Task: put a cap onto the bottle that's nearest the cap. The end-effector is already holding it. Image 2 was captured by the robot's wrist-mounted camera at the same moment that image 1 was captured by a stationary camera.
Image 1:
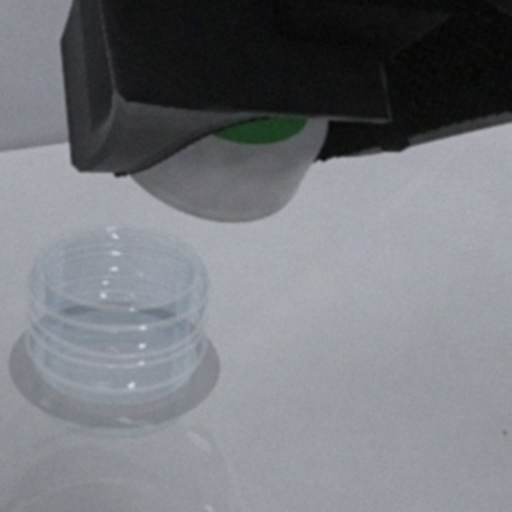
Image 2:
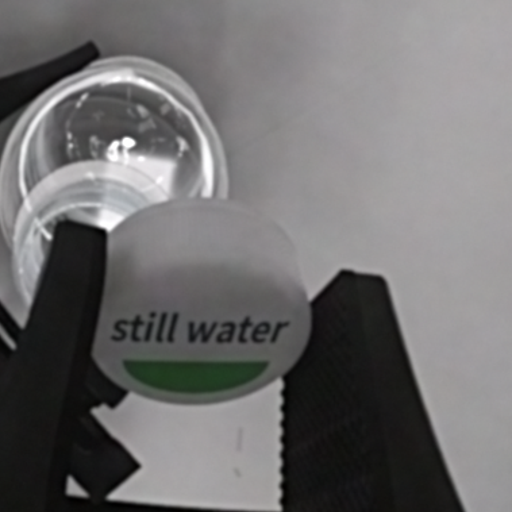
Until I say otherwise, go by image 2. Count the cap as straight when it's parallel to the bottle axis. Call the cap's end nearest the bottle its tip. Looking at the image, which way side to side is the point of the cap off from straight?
Left
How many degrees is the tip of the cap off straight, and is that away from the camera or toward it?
25°, toward the camera
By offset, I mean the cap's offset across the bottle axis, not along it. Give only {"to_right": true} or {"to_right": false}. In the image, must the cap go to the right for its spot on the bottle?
{"to_right": false}
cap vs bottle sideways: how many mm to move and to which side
16.3 mm, left
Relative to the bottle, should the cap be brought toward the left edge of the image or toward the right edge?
It should be brought toward the left edge.
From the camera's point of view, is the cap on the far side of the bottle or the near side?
The near side
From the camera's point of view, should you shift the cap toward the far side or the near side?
The far side
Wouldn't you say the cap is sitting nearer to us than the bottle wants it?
Yes
